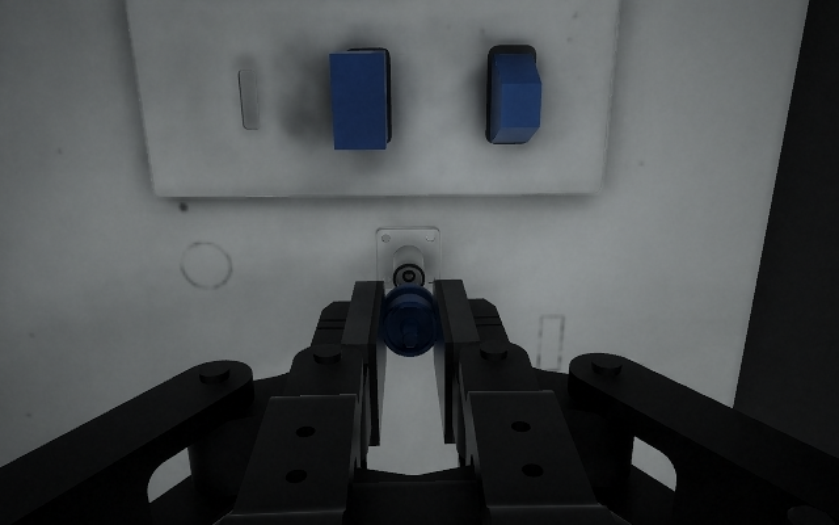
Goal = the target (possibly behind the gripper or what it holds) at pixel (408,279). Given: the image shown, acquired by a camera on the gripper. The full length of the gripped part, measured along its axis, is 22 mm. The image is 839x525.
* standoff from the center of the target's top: 7.9 mm
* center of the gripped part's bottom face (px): (409, 311)
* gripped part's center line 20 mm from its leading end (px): (409, 336)
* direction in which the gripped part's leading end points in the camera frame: [-0.02, -0.21, 0.98]
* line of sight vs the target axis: 21.6°
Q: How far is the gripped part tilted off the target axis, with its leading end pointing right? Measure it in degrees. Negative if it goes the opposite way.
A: 0.2
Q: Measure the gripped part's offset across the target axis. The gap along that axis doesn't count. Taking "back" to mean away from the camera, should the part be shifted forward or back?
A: forward
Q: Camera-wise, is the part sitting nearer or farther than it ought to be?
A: farther
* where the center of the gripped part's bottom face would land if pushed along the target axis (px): (409, 298)
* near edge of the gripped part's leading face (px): (408, 283)
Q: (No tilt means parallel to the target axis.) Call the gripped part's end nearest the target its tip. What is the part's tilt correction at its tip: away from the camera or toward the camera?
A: The tip needs 8.0° toward the camera.
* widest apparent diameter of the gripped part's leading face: 57 px
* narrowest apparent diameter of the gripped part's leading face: 55 px
